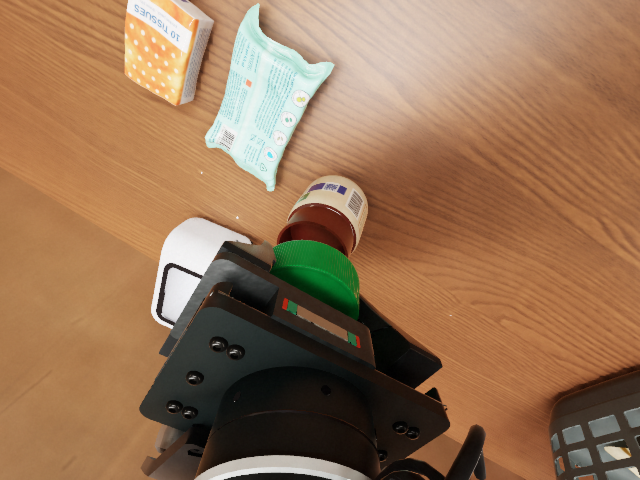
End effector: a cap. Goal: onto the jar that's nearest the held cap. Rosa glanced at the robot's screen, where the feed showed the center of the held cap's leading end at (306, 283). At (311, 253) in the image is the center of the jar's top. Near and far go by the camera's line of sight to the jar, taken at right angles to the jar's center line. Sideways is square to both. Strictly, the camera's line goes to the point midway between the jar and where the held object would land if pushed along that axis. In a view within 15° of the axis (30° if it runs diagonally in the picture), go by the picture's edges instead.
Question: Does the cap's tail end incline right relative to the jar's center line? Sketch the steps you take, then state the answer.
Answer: Leading end at (306, 283)
10 mm back along its center line: (304, 294)
If it were straight, that would be at (301, 294)
The difference has a component of 2.5 px right
At about 1.61 px/mm, that's 2.5 / 1.61 = 1.6 mm
Its tail end leans asin(1.6 / 10) = 9° that way, so its leading end points left
Final answer: Yes
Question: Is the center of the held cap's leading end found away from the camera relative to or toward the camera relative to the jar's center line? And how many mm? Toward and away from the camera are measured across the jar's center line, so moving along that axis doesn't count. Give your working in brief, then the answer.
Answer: Leading end at (306, 283), jar at (311, 253)
Gap along the axis ≈ 40.1 mm
Pushed straight on, it lands at (323, 246)
Its miss has a component of 10.9 px toward the camera
Scale that way ≈ 0.98 px/mm
Offset = 10.9 / 0.98 = 11.1 mm
Final answer: Toward, 11.1 mm
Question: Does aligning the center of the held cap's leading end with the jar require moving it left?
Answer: Yes
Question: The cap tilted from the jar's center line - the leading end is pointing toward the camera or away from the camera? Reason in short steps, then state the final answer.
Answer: If it were straight, the cap would be seen about 48° from end-on
It's seen about 42° from end-on
Its tail end leans 48 - 42 = 6° toward the camera, so its leading end points away from the camera
Final answer: Away
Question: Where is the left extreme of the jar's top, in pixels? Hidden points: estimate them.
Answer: (277, 236)
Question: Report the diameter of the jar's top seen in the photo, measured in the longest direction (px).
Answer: 75 px
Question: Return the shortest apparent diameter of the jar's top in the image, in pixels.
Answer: 55 px
